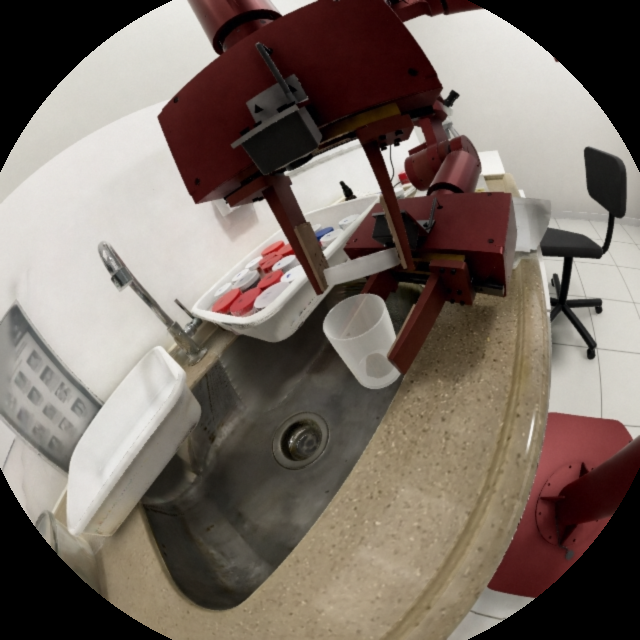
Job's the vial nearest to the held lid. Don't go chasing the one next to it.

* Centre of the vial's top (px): (352, 314)
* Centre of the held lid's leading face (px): (364, 273)
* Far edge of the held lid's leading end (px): (359, 272)
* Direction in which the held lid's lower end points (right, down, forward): [0.33, 0.92, 0.20]
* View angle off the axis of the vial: 54.8°
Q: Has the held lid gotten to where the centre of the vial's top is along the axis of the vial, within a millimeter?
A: No
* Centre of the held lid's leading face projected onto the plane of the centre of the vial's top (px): (374, 298)
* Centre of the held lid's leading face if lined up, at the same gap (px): (340, 290)
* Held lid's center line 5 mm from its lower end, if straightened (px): (361, 265)
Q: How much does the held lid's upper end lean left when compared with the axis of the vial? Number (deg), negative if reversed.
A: -6.8
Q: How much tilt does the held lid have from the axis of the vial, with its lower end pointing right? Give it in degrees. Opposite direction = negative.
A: -6.8
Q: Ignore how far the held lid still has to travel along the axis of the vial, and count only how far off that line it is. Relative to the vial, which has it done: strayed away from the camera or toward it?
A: away
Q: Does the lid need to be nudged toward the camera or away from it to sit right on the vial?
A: Toward it
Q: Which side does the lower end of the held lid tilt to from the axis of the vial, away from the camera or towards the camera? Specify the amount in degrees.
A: 22.7° towards
